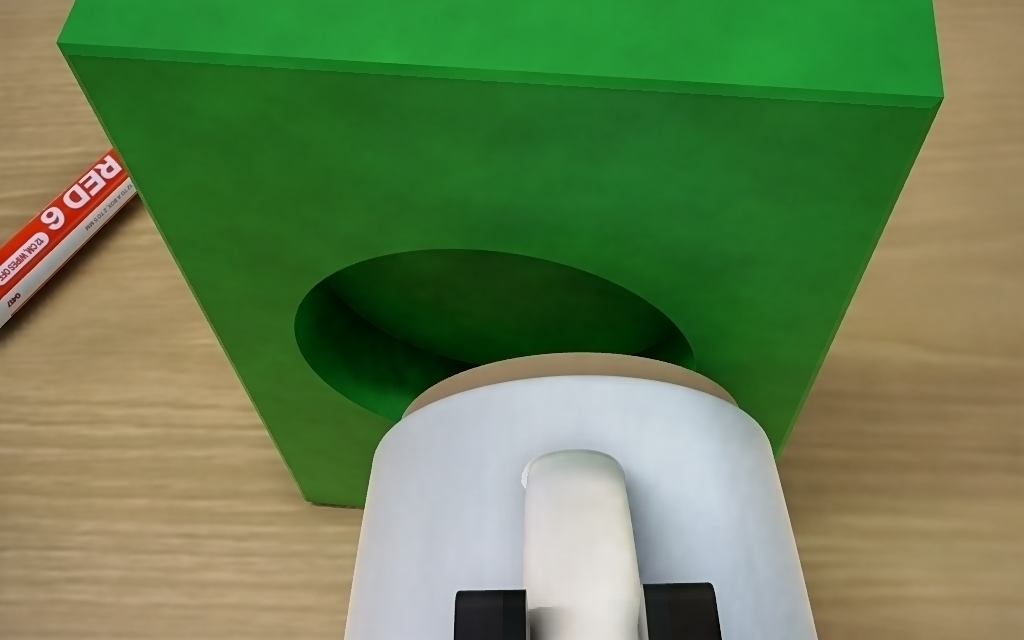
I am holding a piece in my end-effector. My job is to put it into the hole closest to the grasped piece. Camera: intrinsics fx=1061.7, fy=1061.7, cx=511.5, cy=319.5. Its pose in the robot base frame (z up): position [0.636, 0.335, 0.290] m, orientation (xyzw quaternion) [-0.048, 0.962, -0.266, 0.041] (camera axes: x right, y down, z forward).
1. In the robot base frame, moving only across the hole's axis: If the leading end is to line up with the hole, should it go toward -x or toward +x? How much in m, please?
+x, 0.0168 m
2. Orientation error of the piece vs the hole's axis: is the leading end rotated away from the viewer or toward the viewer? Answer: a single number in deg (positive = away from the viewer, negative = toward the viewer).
1
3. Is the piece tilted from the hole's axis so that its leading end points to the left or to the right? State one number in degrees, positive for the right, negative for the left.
-7
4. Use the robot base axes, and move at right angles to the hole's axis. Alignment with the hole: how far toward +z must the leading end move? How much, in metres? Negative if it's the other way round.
0.0062
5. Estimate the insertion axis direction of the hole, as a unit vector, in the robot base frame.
[0.00, -1.00, 0.00]
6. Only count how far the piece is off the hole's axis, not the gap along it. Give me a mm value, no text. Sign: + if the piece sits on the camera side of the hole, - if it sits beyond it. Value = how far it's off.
-4.6
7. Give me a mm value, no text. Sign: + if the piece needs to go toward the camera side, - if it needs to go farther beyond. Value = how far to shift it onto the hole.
4.6
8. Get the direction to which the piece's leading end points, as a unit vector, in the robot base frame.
[0.12, -0.99, 0.00]
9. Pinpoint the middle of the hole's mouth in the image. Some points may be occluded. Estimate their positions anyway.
(493, 364)
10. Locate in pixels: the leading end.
(569, 433)
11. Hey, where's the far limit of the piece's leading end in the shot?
(557, 497)
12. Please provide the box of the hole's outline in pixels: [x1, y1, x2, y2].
[294, 249, 695, 448]
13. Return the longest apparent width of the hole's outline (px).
405 px
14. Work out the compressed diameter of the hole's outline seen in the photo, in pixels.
192 px
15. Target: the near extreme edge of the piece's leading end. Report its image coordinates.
(585, 350)
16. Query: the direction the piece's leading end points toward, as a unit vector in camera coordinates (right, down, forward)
[-0.01, -0.86, 0.51]
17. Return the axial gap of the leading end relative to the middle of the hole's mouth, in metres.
0.0116 m
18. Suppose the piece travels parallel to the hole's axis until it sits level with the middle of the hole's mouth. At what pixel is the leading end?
(574, 384)
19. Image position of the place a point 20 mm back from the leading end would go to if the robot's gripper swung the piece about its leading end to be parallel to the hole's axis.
(560, 526)
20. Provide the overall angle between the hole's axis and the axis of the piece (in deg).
7°
